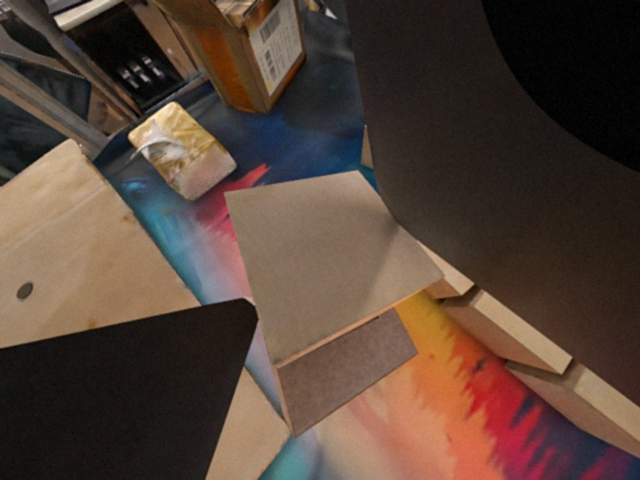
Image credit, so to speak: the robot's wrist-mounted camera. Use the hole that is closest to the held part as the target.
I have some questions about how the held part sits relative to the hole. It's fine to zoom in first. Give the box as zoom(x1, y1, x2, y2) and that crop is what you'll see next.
zoom(190, 170, 430, 410)
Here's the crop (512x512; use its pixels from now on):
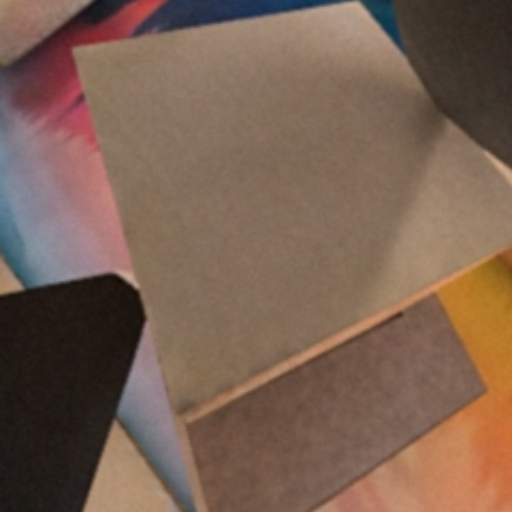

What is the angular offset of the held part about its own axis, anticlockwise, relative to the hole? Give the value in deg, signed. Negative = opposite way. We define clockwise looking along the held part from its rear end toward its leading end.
1.4

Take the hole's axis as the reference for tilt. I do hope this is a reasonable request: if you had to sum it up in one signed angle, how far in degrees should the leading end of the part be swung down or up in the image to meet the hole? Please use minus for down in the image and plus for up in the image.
+3.6°

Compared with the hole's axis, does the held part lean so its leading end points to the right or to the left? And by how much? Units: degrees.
7.1° right

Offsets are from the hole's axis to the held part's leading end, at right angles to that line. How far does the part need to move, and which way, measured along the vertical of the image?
3.8 mm toward the top

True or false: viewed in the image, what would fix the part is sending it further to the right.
True

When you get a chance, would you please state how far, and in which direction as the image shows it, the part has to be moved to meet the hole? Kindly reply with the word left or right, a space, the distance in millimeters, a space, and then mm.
right 12.5 mm

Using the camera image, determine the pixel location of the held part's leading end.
[256, 259]

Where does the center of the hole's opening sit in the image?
[287, 259]

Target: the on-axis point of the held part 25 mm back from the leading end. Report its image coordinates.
[269, 222]

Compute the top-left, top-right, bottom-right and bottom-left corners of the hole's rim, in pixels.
[168, 201], [327, 160], [403, 315], [229, 403]

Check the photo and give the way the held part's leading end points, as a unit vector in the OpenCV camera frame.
[-0.16, 0.56, 0.81]

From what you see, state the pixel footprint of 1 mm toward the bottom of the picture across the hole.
3.2

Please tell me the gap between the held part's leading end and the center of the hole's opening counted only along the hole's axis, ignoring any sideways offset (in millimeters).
10.1

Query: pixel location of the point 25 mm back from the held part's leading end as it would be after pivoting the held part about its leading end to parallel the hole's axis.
[282, 229]

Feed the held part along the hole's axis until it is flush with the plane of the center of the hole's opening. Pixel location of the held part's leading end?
[247, 268]
